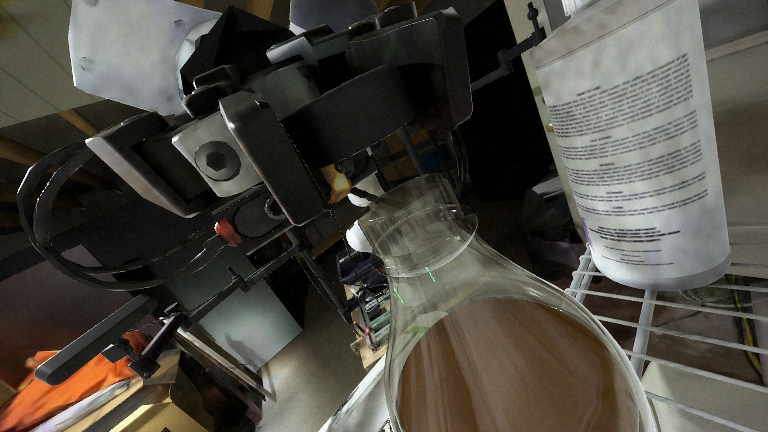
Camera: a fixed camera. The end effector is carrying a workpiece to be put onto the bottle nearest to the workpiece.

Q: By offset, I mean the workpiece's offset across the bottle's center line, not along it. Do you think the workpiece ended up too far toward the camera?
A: No

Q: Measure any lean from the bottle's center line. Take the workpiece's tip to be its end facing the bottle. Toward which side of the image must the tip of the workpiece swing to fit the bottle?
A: Right

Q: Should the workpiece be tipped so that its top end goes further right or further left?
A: left

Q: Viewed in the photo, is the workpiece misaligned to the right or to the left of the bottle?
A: Left

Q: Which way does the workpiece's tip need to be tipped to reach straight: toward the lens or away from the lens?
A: Toward the lens, by 8°.
